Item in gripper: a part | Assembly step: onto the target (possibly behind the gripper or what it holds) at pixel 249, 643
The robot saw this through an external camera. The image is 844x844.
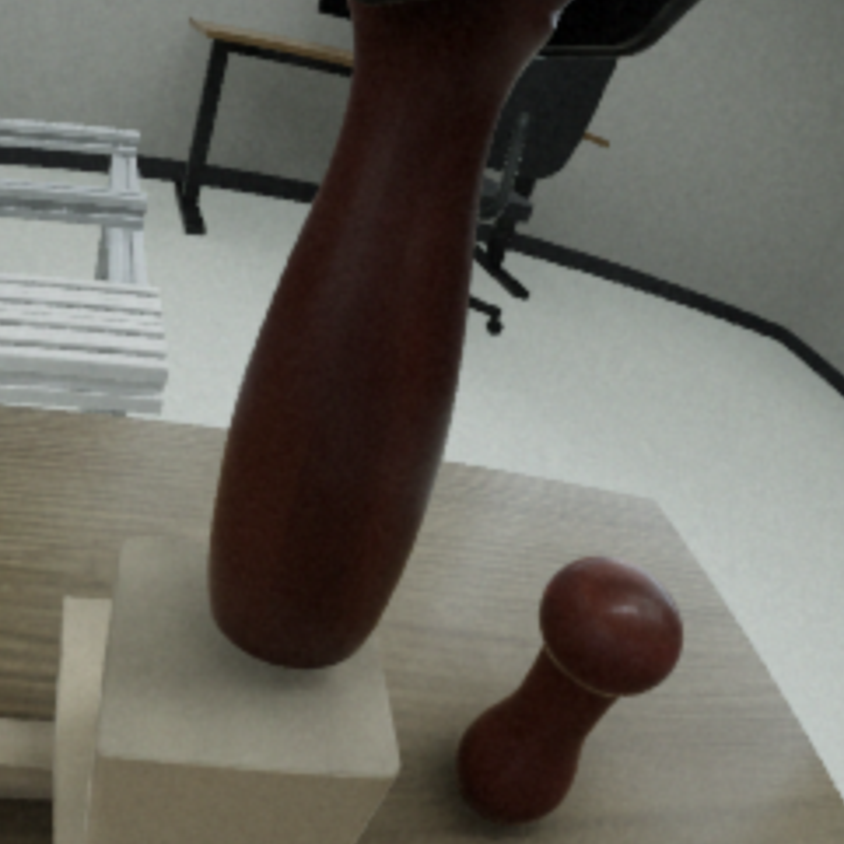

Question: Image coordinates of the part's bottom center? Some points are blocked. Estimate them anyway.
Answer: (288, 615)

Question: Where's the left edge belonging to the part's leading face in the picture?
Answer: (208, 592)

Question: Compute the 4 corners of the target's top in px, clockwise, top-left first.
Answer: (121, 529), (361, 563), (405, 781), (95, 752)

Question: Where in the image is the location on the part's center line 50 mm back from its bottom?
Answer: (423, 102)

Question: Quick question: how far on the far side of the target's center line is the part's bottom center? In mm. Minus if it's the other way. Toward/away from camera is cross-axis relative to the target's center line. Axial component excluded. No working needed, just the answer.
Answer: 3.8

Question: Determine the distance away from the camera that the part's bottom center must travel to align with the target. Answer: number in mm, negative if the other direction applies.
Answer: -3.8

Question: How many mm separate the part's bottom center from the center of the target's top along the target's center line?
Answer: 1.8 mm

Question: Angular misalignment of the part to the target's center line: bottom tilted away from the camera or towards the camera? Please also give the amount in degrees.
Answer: towards, 2°

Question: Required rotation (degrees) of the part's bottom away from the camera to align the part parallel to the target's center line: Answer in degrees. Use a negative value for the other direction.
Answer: 2

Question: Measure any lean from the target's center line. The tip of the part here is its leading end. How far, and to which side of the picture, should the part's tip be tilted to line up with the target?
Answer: 2° to the left

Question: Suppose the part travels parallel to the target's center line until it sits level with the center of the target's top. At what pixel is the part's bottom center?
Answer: (283, 627)

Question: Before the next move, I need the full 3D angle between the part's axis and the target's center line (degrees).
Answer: 3°
